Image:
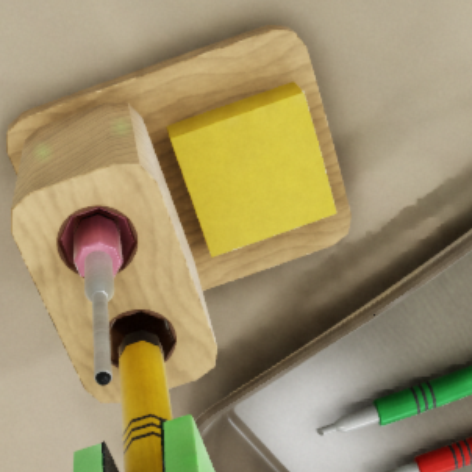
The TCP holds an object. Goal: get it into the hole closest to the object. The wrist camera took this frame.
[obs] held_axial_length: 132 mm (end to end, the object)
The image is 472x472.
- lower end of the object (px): (140, 347)
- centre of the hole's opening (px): (138, 341)
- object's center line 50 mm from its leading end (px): (149, 440)
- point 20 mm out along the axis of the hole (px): (142, 378)
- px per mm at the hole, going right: 3.1
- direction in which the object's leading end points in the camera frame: [-0.01, -0.31, 0.95]
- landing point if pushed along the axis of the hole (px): (139, 342)

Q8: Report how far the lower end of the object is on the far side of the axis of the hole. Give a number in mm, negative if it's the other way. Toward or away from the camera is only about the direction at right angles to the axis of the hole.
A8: 0.4

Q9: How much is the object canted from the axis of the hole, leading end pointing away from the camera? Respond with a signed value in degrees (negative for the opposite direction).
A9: 4

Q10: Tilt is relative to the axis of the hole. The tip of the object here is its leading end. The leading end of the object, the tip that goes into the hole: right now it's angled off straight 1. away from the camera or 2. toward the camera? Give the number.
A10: 1
